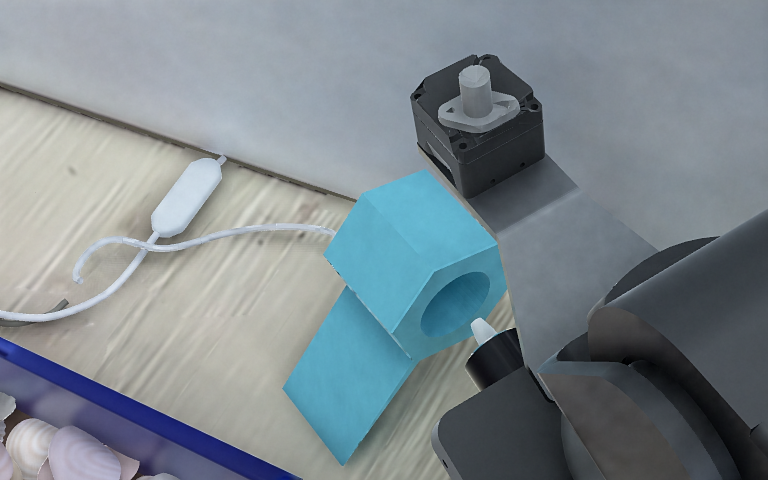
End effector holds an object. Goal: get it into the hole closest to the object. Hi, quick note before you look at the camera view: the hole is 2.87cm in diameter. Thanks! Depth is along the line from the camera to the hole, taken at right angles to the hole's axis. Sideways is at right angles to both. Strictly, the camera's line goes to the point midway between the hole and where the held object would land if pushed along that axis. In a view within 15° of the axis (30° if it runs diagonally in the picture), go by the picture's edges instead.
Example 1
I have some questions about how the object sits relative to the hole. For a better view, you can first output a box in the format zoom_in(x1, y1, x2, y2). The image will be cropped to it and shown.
zoom_in(380, 250, 510, 380)
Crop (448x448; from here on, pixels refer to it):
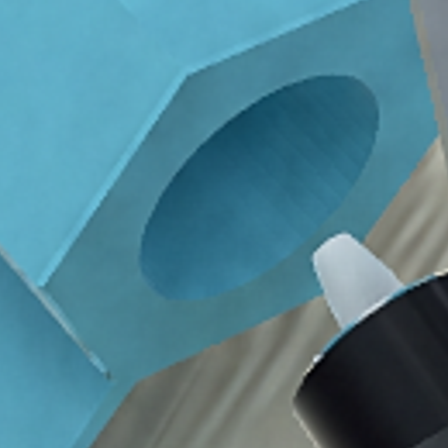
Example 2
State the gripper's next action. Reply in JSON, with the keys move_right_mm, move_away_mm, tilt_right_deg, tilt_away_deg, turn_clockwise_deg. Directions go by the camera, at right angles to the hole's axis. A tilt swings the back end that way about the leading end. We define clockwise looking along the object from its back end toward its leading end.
{"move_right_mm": -1.2, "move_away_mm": -3.0, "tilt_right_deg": 7, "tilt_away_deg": -6, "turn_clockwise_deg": 0}
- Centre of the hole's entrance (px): (260, 189)
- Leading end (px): (331, 248)
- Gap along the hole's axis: 8 mm
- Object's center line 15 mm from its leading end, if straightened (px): (427, 352)
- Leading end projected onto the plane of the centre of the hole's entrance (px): (279, 191)
